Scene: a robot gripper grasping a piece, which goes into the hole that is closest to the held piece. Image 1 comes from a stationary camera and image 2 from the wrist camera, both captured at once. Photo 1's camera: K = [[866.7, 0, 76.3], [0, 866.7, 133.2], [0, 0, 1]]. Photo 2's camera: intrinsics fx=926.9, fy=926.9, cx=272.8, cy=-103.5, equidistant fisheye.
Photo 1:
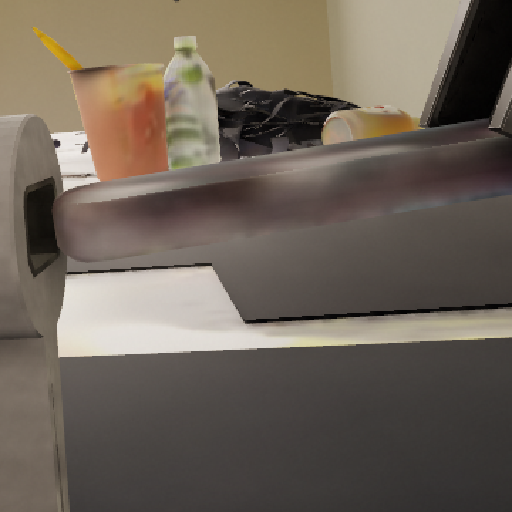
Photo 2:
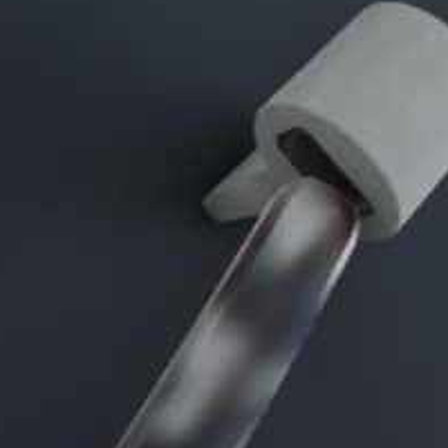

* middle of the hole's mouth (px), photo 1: (43, 224)
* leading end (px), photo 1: (54, 226)
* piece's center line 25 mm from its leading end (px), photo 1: (199, 203)
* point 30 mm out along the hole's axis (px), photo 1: (225, 214)
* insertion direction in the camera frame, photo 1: [-0.98, 0.07, 0.19]
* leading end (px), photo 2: (329, 192)
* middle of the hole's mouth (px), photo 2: (323, 175)
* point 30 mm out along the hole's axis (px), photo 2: (223, 277)
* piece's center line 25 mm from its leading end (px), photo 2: (271, 293)
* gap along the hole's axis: 1.0 mm
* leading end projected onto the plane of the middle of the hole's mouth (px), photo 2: (332, 188)
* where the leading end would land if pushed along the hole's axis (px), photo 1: (48, 227)
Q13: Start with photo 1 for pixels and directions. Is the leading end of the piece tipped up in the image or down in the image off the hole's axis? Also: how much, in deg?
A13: 6° down
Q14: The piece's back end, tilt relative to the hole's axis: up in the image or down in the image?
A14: up
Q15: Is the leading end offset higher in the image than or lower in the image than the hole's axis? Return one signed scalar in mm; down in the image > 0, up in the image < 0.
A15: 0.5
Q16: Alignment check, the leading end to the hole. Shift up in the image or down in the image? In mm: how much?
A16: 0.5 mm up
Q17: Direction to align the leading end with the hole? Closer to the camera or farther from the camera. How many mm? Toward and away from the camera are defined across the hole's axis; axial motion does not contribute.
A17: 3.6 mm closer
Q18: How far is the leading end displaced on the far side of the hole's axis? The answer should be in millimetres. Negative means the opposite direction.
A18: 3.6
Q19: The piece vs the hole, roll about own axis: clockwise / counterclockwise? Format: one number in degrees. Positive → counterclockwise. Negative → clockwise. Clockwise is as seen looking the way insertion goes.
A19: 9
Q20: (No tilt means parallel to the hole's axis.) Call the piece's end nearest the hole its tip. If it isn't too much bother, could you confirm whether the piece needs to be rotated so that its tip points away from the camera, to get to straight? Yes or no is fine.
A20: Yes
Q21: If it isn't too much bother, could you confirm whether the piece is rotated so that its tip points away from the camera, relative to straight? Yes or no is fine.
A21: No
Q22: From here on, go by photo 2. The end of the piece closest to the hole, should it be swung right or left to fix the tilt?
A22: It should be swung right.
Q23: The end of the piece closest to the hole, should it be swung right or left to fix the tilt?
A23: It should be swung right.
